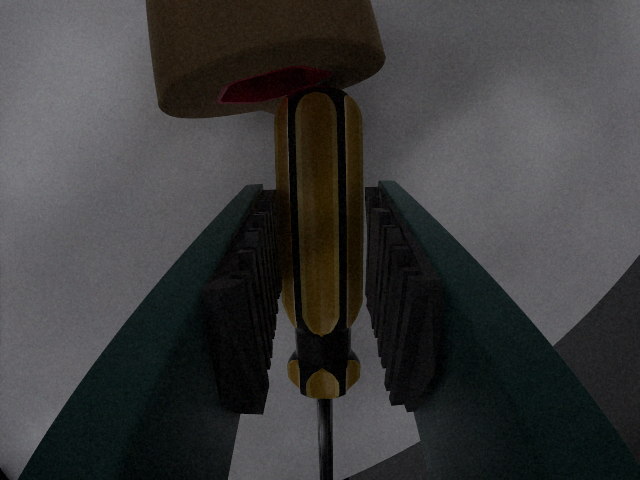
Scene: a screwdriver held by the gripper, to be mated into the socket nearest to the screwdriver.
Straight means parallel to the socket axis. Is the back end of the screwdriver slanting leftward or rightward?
It slants leftward.

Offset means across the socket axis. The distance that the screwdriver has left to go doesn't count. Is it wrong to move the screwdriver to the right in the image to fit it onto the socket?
Yes

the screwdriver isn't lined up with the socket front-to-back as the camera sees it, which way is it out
back, away from the camera

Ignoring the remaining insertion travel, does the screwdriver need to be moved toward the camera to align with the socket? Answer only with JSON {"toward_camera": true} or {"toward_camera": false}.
{"toward_camera": true}
